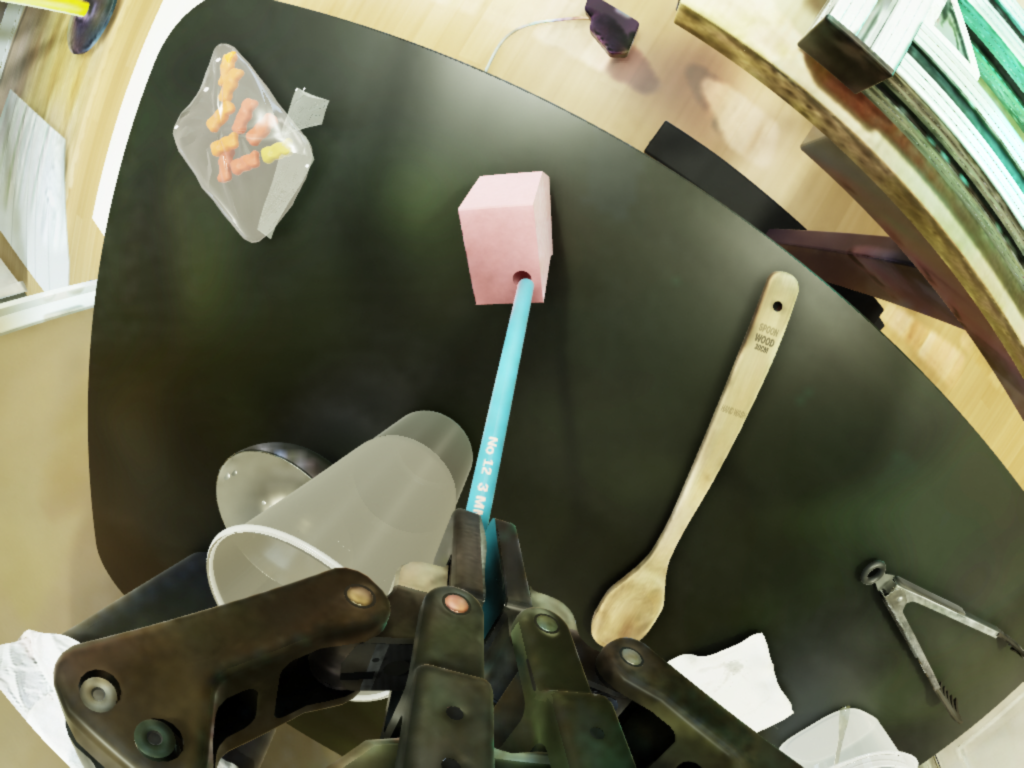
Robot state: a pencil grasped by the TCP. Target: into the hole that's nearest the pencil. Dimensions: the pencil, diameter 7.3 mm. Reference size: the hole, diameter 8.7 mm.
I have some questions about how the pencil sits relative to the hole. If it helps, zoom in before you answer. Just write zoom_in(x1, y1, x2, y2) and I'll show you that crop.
zoom_in(490, 250, 590, 350)
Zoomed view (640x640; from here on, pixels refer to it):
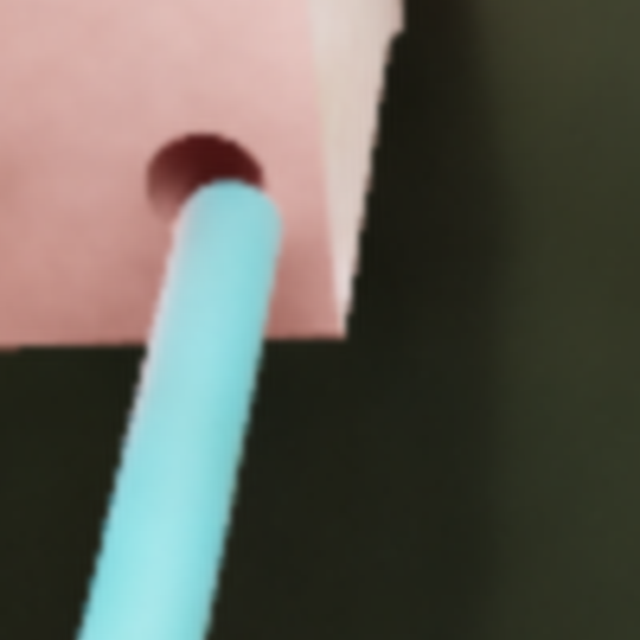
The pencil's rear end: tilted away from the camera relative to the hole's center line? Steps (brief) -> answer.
If it were straight, the pencil would be seen about 30° from end-on
It's seen about 36° from end-on
Its rear end leans 36 - 30 = 6° away from the camera, so its leading end points toward the camera
So: yes
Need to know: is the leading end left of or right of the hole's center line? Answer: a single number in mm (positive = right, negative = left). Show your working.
Leading end at [233, 217], hole at [205, 186]
Gap along the axis ≈ 4.3 mm
Pushed straight in, it lands at [239, 187]
Its miss has a component of 33.4 px right
Scale that way ≈ 14.02 px/mm
Offset = 33.4 / 14.02 = 2.4 mm
So: 2.4
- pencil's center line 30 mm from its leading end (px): [174, 491]
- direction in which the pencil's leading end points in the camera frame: [0.15, -0.73, 0.67]
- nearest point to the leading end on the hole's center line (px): [198, 215]
